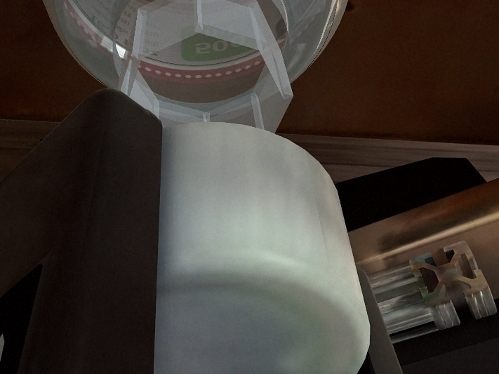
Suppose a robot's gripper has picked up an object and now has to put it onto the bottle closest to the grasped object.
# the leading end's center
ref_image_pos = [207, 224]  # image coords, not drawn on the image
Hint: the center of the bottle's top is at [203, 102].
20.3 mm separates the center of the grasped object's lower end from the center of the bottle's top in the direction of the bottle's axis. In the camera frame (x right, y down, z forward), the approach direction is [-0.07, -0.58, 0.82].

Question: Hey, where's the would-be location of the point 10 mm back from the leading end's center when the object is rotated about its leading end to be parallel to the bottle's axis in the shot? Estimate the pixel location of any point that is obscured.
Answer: [211, 299]
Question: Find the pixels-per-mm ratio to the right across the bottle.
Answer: 7.2
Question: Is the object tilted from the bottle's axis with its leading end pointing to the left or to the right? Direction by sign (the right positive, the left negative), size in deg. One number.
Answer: 1.1
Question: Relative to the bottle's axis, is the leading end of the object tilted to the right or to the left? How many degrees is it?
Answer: 1.1 degrees right
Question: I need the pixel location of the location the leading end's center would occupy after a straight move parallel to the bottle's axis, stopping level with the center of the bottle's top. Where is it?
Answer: [202, 118]
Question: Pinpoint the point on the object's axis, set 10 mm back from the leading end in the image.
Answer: [209, 301]
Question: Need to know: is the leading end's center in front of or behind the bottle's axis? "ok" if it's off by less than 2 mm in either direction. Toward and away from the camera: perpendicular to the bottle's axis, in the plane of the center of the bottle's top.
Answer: Behind
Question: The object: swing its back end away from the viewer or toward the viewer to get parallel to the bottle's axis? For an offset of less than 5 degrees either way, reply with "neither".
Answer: neither
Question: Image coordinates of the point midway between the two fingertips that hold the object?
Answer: [192, 232]
